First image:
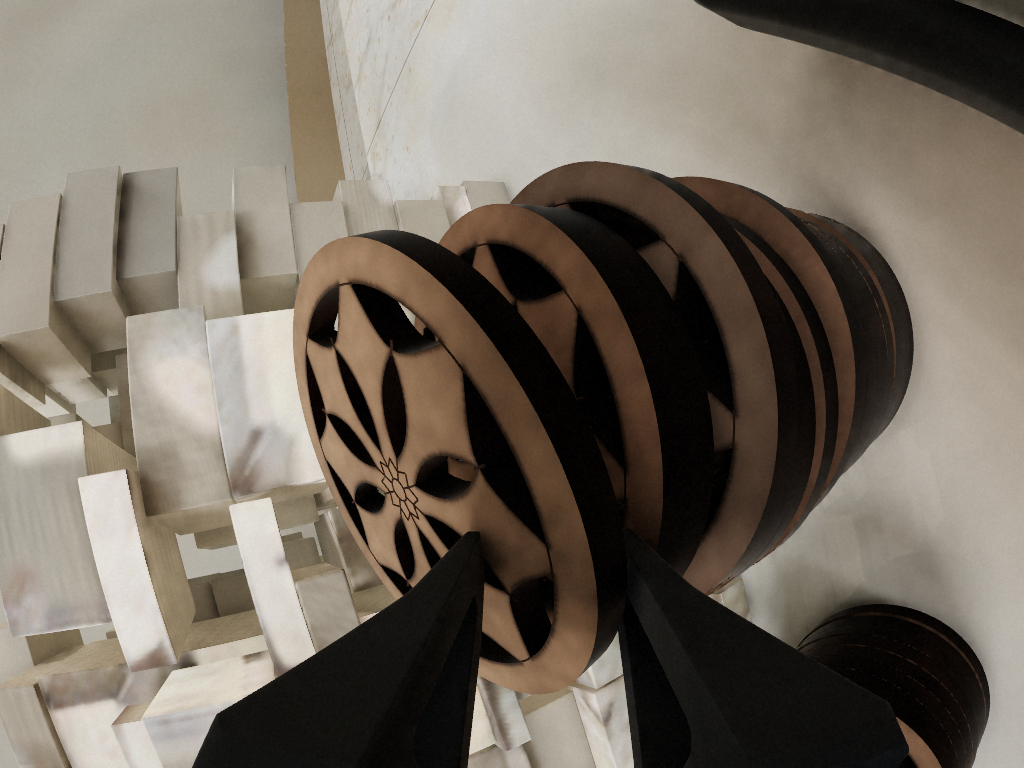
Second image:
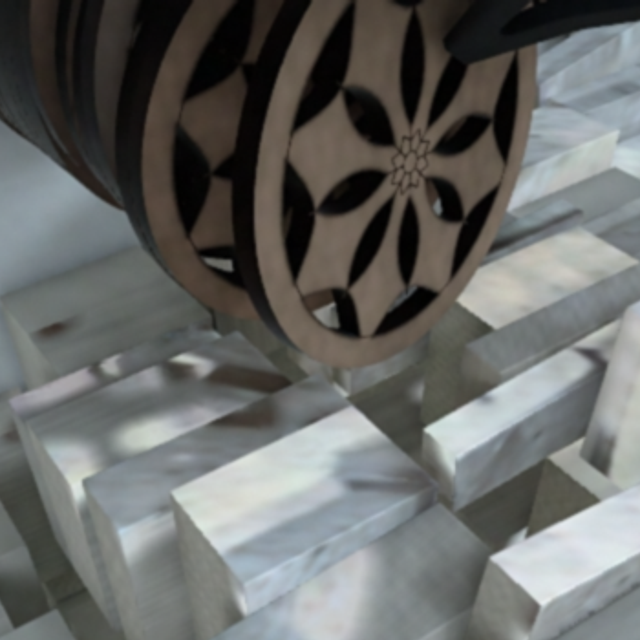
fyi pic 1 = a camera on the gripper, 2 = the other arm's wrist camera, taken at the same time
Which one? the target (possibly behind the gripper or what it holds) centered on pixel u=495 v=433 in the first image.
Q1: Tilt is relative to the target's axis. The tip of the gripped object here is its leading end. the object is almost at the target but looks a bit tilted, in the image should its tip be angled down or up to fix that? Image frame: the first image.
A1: its tip should be angled down.
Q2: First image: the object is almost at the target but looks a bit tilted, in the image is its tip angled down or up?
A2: its tip is angled up.
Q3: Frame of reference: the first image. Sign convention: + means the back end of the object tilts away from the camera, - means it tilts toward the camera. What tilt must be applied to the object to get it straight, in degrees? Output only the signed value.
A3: +7
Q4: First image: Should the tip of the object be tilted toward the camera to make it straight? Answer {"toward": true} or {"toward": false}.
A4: {"toward": true}
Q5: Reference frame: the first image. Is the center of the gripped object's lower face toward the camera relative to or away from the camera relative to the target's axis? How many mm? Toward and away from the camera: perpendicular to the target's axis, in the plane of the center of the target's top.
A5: Toward, 1.4 mm
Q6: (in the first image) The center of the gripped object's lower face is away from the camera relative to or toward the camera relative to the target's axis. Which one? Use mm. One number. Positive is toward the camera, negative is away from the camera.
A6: +1.4
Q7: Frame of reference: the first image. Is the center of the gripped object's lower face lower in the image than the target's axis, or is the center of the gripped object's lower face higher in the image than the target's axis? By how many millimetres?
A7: Lower, 7.5 mm
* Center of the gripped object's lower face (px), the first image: (427, 475)
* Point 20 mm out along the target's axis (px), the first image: (435, 446)
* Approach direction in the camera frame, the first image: [0.85, -0.15, 0.51]
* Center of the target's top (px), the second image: (322, 138)
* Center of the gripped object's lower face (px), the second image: (386, 156)
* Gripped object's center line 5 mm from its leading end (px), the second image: (398, 159)
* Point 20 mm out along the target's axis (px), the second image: (358, 160)
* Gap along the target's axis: 25.0 mm
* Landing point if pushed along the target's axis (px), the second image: (341, 128)
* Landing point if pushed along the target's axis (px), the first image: (503, 456)
